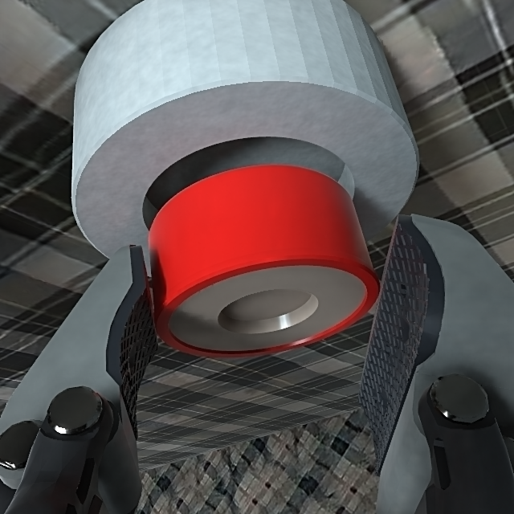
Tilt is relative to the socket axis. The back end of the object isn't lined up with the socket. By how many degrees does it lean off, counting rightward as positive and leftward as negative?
+2°
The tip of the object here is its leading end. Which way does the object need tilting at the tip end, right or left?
Right
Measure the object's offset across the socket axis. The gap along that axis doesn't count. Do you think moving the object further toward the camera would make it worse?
No
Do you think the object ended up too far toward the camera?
No
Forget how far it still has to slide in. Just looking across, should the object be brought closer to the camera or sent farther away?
closer
